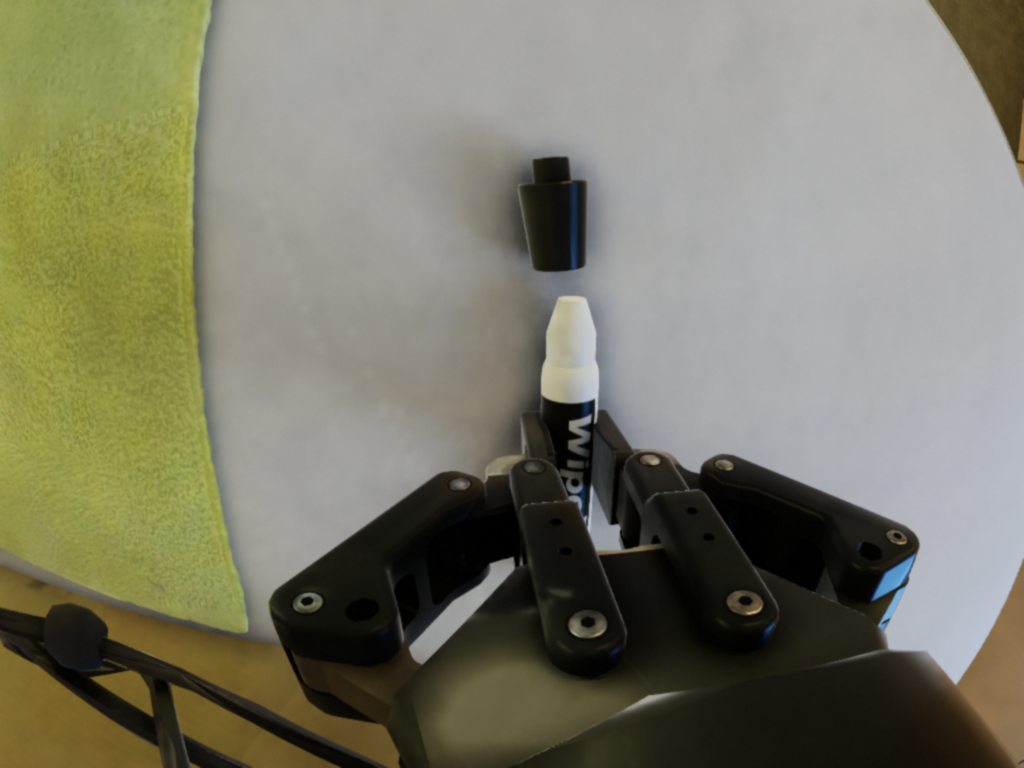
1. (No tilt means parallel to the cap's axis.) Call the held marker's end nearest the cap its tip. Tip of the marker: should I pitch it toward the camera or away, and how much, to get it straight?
Toward, 3°
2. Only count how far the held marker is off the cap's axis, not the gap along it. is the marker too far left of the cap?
no
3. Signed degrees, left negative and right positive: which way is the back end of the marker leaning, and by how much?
-5°
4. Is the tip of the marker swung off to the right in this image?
Yes.
